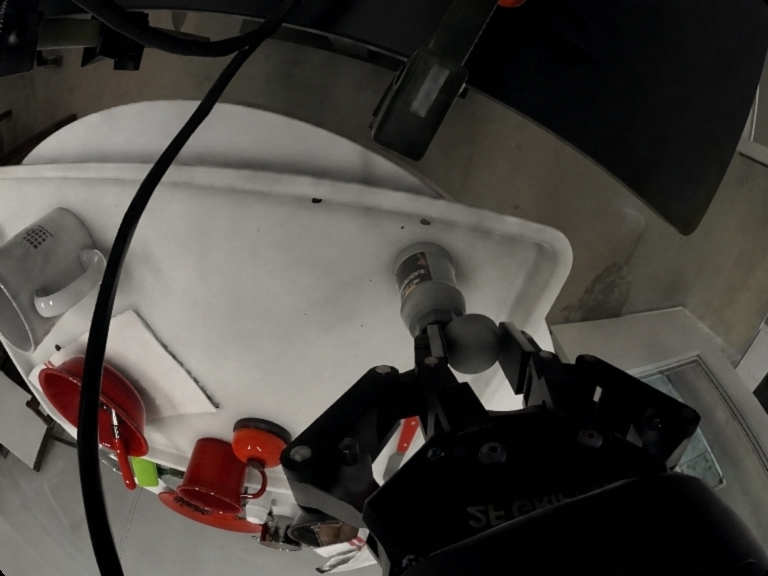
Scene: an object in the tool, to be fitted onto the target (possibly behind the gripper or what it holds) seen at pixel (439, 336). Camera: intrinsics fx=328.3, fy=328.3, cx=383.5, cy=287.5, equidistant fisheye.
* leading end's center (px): [470, 340]
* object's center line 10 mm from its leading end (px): [474, 351]
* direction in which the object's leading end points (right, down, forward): [0.05, -0.38, 0.92]
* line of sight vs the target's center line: 44.1°
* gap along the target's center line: 8.7 mm
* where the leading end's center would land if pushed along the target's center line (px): [466, 329]
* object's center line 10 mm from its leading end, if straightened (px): [475, 354]
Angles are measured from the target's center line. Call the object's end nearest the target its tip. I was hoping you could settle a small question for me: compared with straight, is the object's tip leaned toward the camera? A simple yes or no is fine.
No
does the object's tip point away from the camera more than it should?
yes
